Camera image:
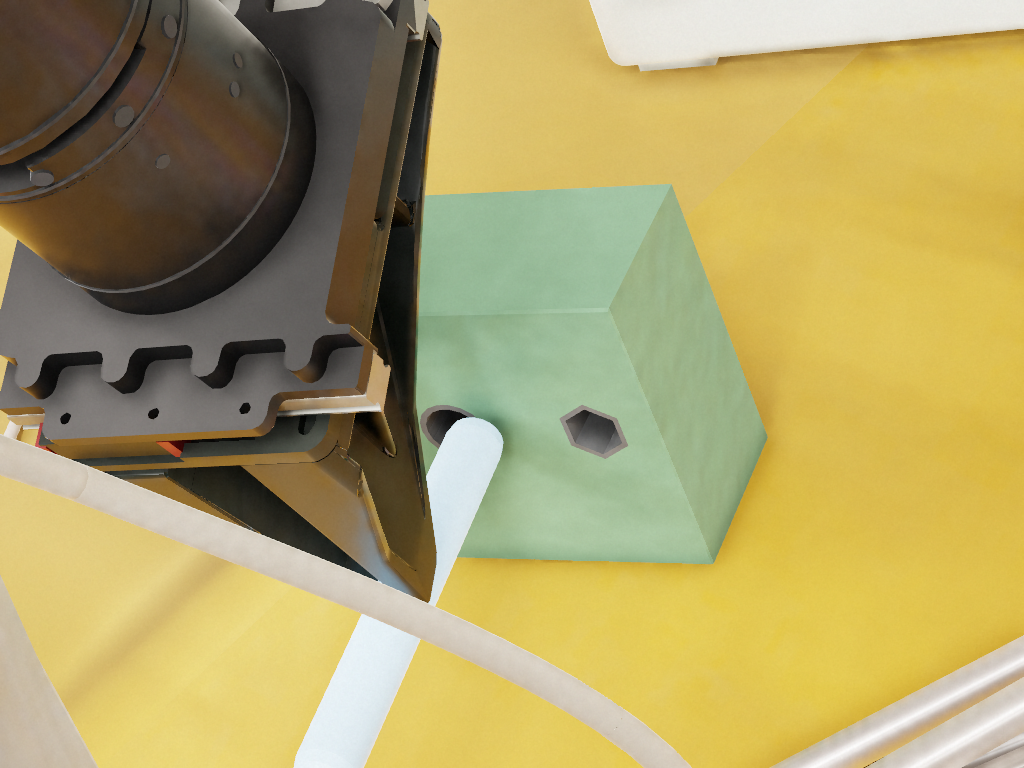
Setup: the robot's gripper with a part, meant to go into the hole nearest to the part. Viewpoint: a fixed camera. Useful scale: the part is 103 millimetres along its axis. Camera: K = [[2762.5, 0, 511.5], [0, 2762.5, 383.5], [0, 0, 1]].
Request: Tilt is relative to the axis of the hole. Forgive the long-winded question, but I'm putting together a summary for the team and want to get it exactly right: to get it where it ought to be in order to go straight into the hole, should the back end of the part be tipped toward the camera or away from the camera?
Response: Away
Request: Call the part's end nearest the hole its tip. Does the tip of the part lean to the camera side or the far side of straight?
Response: It leans to the far side, by 2°.
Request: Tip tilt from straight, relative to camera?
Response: 2° away from the camera.
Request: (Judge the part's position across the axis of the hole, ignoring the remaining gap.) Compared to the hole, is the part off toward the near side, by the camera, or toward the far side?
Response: Toward the near side, 7.7 mm.
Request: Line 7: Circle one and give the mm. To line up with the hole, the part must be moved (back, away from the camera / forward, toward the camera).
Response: Back, away from the camera, 7.7 mm
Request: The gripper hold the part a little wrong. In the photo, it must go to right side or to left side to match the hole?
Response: Left side
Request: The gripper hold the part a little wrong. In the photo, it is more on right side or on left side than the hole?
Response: Right side
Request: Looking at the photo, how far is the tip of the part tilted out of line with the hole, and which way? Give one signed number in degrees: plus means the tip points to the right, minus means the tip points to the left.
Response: -3°
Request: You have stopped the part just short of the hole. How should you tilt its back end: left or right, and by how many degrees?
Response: Left, 3°
